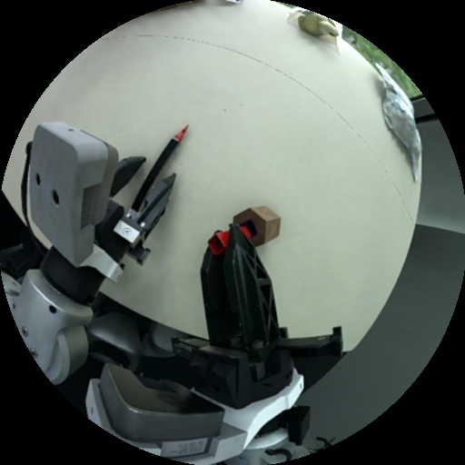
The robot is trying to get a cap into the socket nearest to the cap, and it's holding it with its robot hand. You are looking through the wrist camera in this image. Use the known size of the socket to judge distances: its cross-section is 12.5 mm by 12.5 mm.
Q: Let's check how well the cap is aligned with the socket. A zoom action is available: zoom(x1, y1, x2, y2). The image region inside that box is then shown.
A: zoom(190, 180, 290, 280)
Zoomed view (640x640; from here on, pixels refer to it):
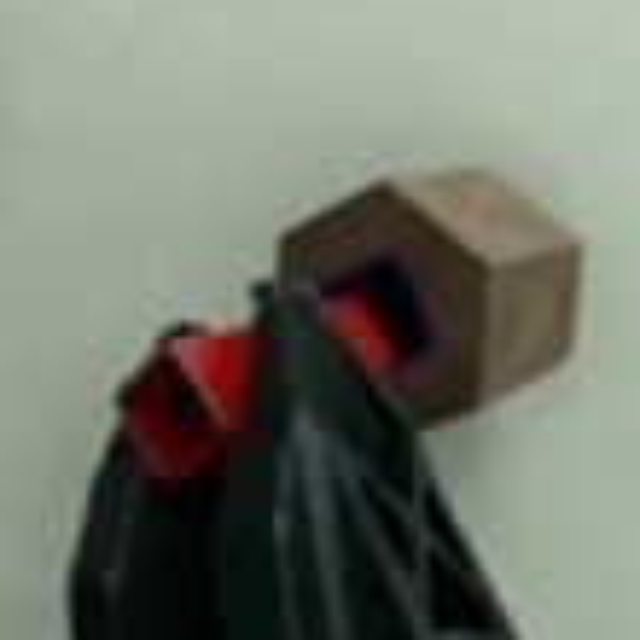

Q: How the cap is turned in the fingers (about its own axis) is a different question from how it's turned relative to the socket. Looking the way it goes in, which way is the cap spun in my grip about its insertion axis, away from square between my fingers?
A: Counterclockwise

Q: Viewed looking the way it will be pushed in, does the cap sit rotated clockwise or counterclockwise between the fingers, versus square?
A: counterclockwise

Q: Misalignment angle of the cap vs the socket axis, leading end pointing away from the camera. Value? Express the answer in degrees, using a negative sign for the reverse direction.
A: 0

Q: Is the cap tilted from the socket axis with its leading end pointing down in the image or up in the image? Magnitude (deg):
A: 1° up

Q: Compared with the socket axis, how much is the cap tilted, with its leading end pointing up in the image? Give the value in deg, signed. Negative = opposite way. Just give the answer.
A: +1

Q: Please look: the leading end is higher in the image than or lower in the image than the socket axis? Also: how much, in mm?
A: 3 mm lower

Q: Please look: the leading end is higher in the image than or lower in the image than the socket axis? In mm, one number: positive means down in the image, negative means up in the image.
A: +3

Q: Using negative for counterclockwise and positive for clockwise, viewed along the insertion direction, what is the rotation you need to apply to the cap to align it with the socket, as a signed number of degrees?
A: +11°
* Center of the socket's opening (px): (373, 318)
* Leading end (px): (349, 348)
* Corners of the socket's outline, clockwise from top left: (318, 291), (394, 255), (432, 347), (354, 380)
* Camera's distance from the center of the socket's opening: 13.2 cm
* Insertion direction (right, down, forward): [0.56, -0.16, 0.81]
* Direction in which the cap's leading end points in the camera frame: [0.55, -0.17, 0.81]
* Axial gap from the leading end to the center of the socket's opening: 7 mm
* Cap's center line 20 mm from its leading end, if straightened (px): (254, 380)
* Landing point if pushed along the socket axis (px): (378, 339)
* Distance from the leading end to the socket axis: 3 mm
